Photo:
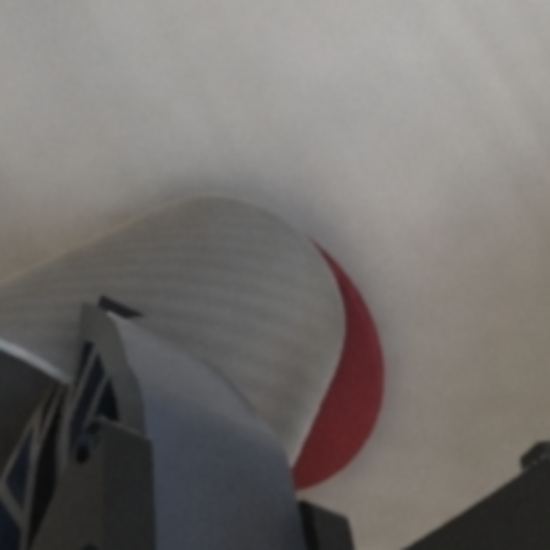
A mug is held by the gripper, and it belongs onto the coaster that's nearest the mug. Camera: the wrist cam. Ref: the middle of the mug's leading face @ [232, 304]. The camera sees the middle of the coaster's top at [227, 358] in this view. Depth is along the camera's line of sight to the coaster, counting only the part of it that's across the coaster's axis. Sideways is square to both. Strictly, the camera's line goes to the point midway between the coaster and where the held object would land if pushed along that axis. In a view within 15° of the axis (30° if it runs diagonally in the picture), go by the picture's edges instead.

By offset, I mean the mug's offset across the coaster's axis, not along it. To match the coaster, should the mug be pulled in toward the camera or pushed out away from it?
Pushed out
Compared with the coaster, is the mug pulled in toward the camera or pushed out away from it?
Pulled in
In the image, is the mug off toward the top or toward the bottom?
Top
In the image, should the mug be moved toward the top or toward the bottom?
Bottom
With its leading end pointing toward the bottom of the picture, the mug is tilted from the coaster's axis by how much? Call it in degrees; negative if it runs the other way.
-3
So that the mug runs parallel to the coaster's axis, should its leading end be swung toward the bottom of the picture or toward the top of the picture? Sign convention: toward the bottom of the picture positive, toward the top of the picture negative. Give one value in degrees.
3
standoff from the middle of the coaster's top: 3.9 mm
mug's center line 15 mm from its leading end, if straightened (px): [205, 327]
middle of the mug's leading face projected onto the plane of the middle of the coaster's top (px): [238, 298]
